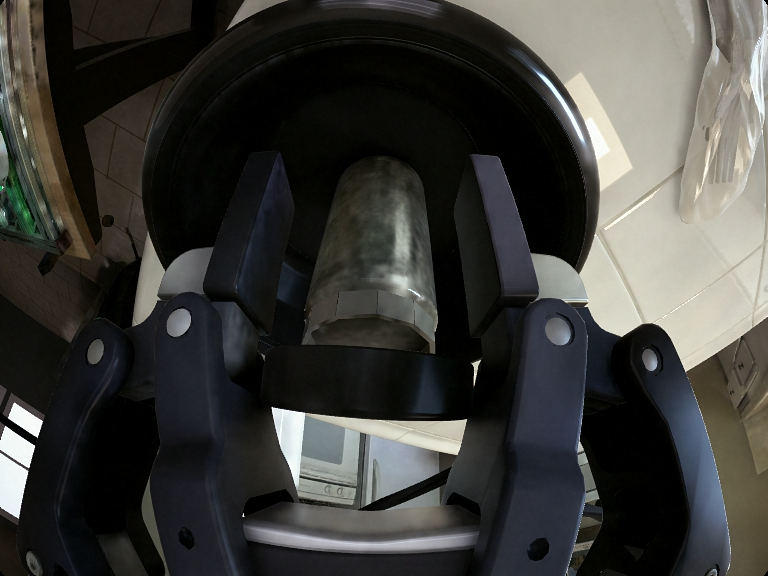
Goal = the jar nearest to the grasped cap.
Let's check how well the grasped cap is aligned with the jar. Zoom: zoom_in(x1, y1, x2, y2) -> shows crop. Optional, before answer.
zoom_in(140, 70, 600, 530)
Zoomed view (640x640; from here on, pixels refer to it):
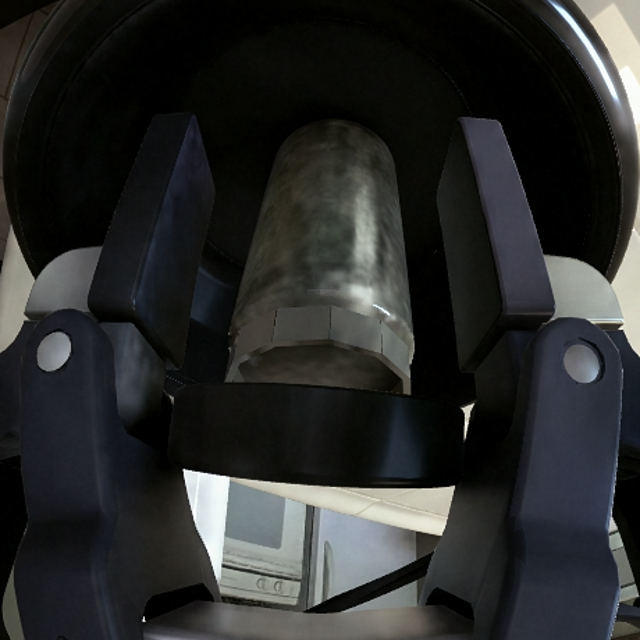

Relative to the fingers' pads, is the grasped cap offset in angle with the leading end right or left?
right

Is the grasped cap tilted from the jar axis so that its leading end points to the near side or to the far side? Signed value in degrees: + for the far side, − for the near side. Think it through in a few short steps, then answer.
If it were straight, the grasped cap would be seen about 61° from end-on
It's seen about 83° from end-on
Its rear end leans 83 - 61 = 22° to the far side, so its leading end points to the near side
Answer: -22

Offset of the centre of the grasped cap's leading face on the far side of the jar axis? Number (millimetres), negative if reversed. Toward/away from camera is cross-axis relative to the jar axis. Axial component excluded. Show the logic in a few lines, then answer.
Leading end at [318, 409], jar at [317, 397]
Gap along the axis ≈ 12.9 mm
Pushed straight on, it lands at [323, 344]
Its miss has a component of 52.4 px to the near side
Scale that way ≈ 2.95 px/mm
Offset = 52.4 / 2.95 = 17.8 mm
Answer: -17.8
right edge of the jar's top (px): [411, 401]
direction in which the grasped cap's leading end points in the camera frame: [0.06, -0.93, 0.35]
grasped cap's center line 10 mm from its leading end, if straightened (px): [315, 468]
